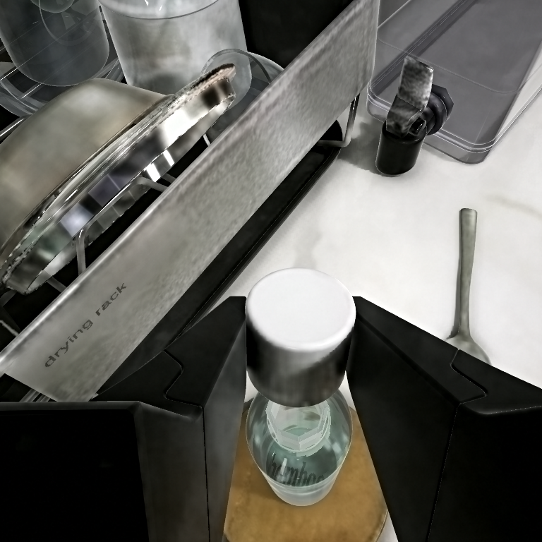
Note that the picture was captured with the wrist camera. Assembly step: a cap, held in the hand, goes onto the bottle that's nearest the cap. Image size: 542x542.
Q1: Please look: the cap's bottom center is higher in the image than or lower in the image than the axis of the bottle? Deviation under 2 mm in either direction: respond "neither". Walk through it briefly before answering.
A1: Bottom at [295, 363], bottle at [297, 408]
Gap along the axis ≈ 29.5 mm
Pushed straight on, it lands at [297, 395]
Its miss has a component of 12.9 px up in the image
Scale that way ≈ 3.52 px/mm
Offset = 12.9 / 3.52 = 3.7 mm
Answer: Higher
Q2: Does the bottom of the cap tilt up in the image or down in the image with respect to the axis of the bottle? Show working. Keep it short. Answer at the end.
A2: Bottom at [295, 363]
20 mm back along its center line: [300, 306]
If it were straight, that would be at [293, 331]
The difference has a component of 26.4 px up in the image
At about 4.63 px/mm, that's 26.4 / 4.63 = 5.7 mm
Its top leans asin(5.7 / 20) = 17° that way, so its bottom points down in the image
Answer: Down
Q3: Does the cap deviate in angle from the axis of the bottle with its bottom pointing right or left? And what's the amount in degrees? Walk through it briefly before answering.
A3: Bottom at [295, 363]
20 mm back along its center line: [300, 306]
If it were straight, that would be at [293, 331]
The difference has a component of 7.2 px right
At about 5.02 px/mm, that's 7.2 / 5.02 = 1.4 mm
Its top leans asin(1.4 / 20) = 4° that way, so its bottom points left
Answer: Left, 4°
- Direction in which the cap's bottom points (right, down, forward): [-0.01, 0.72, 0.70]
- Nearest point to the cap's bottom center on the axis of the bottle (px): [295, 379]
